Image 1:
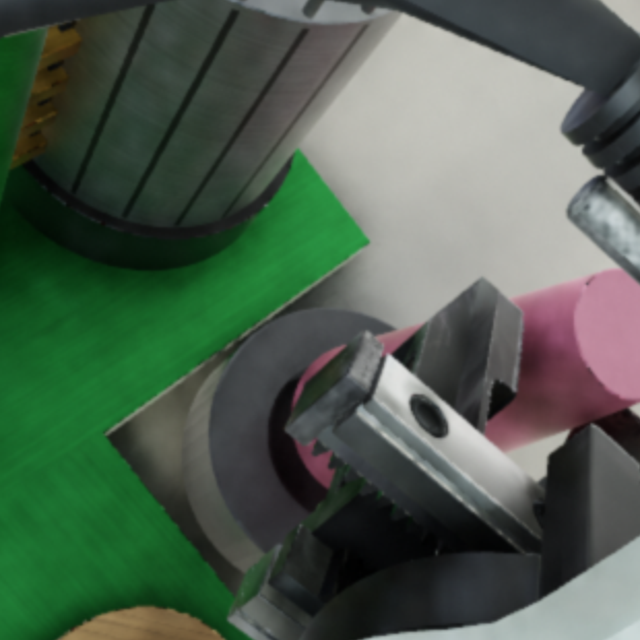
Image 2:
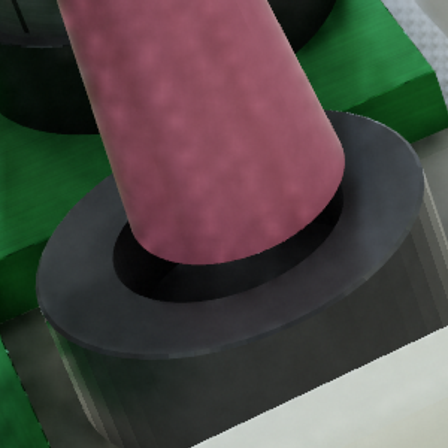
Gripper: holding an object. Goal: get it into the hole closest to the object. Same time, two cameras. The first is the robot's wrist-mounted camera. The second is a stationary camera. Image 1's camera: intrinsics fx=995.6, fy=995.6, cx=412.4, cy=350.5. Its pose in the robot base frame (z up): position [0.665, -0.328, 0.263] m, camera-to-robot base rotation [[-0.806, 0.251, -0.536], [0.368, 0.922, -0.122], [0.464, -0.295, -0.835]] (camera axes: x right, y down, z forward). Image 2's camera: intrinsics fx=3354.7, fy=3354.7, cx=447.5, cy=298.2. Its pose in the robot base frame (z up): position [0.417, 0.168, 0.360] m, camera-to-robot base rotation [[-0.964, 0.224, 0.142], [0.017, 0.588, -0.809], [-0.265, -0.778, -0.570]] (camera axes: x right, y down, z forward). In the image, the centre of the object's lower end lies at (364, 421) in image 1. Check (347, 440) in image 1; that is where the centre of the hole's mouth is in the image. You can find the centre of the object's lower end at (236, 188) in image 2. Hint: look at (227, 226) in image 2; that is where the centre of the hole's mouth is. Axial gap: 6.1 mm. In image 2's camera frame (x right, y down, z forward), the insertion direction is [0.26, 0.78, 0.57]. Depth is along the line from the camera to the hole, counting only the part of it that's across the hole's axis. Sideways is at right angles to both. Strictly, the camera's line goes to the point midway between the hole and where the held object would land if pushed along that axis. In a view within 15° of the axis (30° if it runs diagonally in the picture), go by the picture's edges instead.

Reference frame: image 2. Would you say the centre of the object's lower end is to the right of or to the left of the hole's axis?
right
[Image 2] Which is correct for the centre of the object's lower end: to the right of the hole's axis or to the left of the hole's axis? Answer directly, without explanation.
right
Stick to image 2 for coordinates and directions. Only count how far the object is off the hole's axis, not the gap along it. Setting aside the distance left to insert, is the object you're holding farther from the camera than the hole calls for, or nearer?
Farther
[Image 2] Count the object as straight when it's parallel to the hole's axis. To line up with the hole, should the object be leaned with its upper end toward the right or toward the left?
Its upper end should be leaned toward the right.
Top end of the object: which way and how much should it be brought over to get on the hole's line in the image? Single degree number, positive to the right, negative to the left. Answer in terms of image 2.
2°
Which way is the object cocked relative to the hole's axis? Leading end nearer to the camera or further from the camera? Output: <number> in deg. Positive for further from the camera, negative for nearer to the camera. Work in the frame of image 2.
5
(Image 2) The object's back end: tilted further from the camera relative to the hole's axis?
no
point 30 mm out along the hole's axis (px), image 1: (398, 413)
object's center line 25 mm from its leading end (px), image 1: (410, 406)
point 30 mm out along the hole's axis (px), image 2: (177, 95)
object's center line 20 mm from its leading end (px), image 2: (202, 106)
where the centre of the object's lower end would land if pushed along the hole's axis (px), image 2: (246, 214)
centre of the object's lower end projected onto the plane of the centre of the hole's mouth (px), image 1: (355, 427)
